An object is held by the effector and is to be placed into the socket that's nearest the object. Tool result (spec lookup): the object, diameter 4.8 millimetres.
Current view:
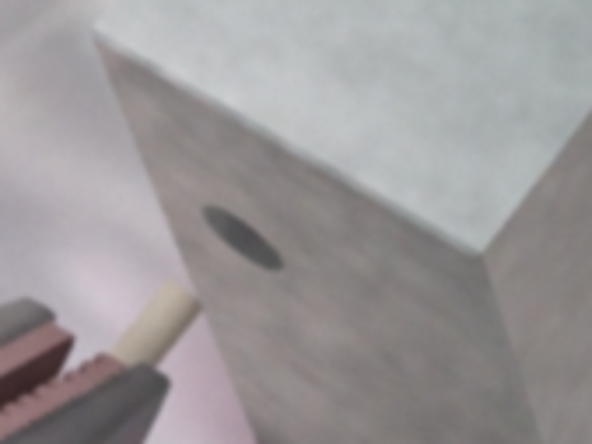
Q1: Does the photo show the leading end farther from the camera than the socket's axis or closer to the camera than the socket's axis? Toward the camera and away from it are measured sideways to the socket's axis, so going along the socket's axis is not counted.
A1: farther
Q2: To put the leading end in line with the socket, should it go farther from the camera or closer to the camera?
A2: closer
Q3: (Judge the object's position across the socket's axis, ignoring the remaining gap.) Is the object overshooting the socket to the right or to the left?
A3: left
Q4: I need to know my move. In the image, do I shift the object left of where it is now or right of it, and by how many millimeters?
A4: Right of it, 1.1 mm
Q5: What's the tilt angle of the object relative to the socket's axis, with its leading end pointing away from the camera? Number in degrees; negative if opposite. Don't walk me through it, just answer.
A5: 0
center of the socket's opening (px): [242, 238]
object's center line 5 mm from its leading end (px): [154, 332]
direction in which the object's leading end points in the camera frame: [0.61, -0.76, 0.22]
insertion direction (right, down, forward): [0.60, -0.77, 0.22]
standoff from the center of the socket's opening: 6.0 mm
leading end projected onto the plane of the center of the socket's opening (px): [218, 250]
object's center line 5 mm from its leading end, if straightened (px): [154, 332]
